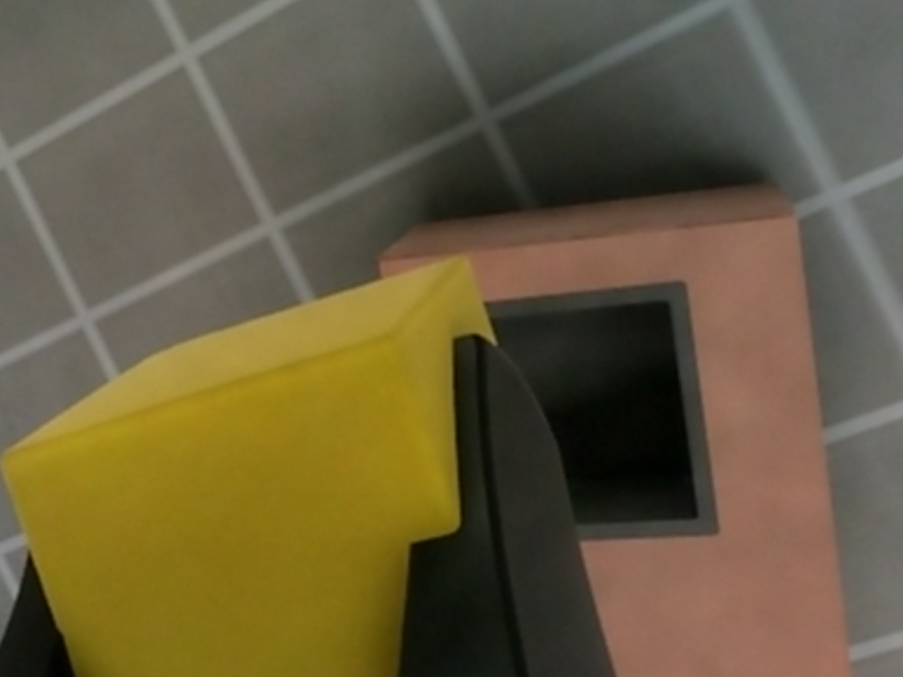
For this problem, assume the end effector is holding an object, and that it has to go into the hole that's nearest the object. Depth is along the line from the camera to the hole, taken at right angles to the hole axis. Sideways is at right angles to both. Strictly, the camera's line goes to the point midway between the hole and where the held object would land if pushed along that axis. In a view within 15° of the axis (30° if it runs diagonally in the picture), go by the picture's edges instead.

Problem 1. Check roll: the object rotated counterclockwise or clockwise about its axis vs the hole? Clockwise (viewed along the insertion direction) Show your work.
Across its leading end, its midline runs from (303, 301) to (416, 626)
Matched to the hole, that would run from (334, 295) to (386, 629)
So it's rolled about 11° counterclockwise
Final answer: Counterclockwise
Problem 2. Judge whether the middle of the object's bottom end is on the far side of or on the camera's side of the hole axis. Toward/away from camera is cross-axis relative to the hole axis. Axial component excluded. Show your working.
Leading end at (360, 464), hole at (567, 419)
Gap along the axis ≈ 81.4 mm
Pushed straight in, it lands at (478, 298)
Its miss has a component of 73.6 px towards the camera
Scale that way ≈ 5.98 px/mm
Offset = 73.6 / 5.98 = 12.3 mm
Final answer: Camera's side
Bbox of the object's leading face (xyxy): [156, 252, 585, 654]
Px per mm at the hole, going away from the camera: 6.0
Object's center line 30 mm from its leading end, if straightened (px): (270, 591)
